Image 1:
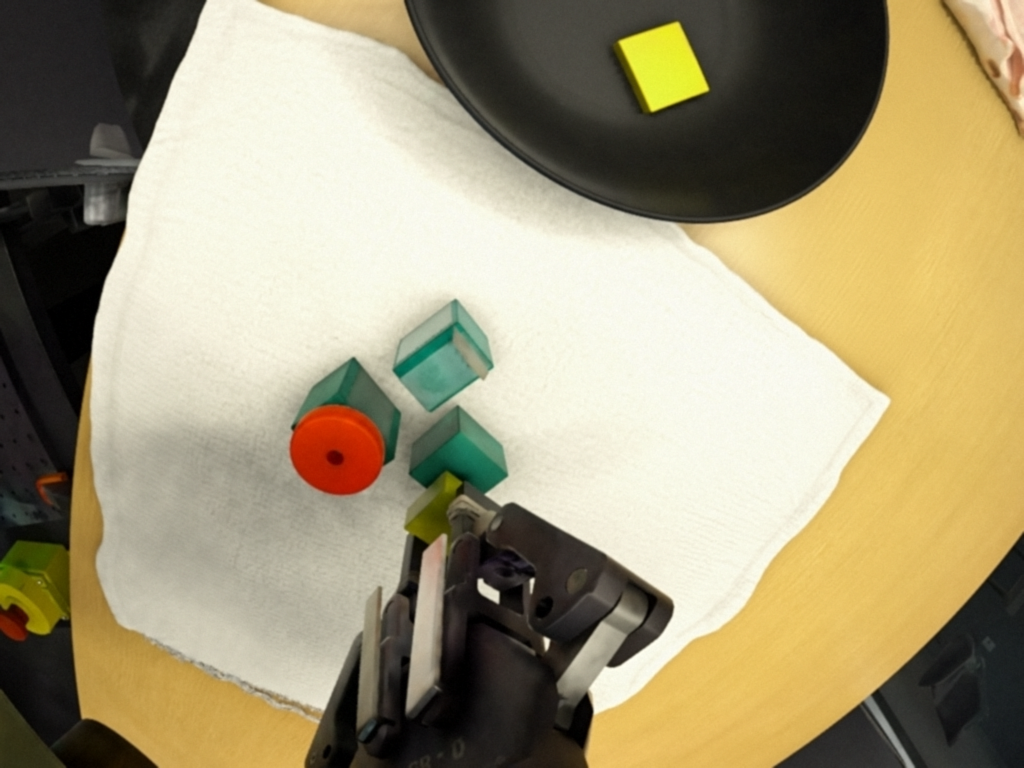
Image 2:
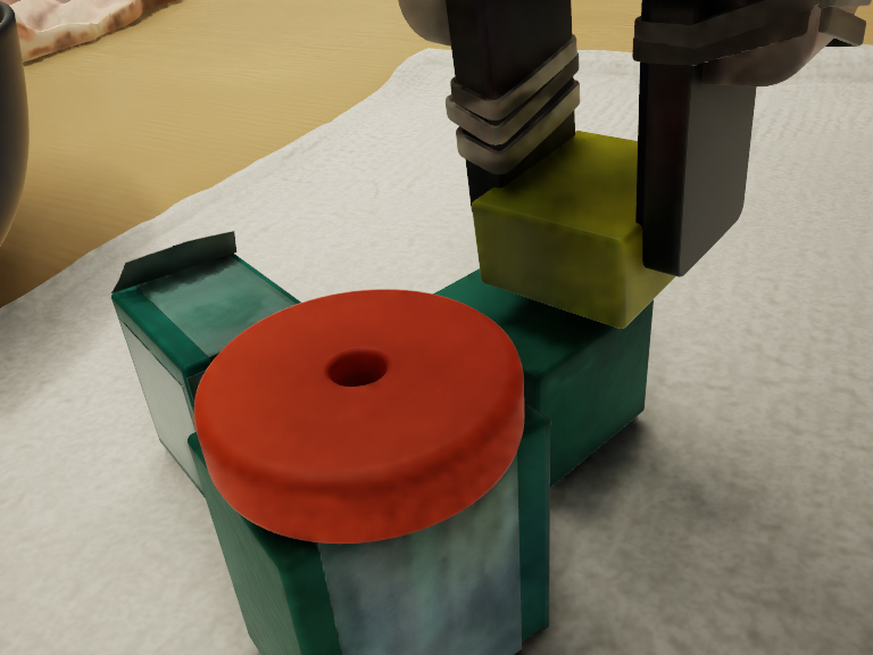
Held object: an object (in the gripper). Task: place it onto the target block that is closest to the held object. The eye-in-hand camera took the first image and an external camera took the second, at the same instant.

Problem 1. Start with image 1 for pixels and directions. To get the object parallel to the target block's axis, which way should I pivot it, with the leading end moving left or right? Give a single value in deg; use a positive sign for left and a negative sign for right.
3
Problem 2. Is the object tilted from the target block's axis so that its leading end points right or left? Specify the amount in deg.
3 degrees right
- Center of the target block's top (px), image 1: [458, 475]
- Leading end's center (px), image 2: [598, 261]
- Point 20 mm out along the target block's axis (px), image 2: [526, 194]
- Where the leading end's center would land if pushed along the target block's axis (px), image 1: [452, 496]
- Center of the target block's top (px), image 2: [527, 301]
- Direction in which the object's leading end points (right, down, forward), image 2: [0.14, 0.80, 0.58]
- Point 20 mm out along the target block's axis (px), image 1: [460, 504]
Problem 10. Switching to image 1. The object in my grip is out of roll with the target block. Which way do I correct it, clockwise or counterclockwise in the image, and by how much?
Clockwise, by 5°.
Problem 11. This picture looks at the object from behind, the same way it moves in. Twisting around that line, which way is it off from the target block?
Counterclockwise.
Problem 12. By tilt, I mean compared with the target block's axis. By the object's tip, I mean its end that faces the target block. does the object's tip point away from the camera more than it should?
yes
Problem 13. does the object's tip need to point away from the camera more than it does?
no
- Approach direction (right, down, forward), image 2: [0.07, 0.84, 0.54]
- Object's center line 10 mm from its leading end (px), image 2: [597, 206]
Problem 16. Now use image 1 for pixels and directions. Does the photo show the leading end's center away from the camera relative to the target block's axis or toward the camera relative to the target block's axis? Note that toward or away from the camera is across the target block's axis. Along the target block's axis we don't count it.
Away
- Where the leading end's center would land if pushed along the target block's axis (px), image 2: [596, 306]
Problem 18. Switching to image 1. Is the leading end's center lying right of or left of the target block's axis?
Left
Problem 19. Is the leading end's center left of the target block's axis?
Yes
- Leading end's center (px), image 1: [452, 509]
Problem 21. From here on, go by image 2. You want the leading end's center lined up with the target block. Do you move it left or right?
Left
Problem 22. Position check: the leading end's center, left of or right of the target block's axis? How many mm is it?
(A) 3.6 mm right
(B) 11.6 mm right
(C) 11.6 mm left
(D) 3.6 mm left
B
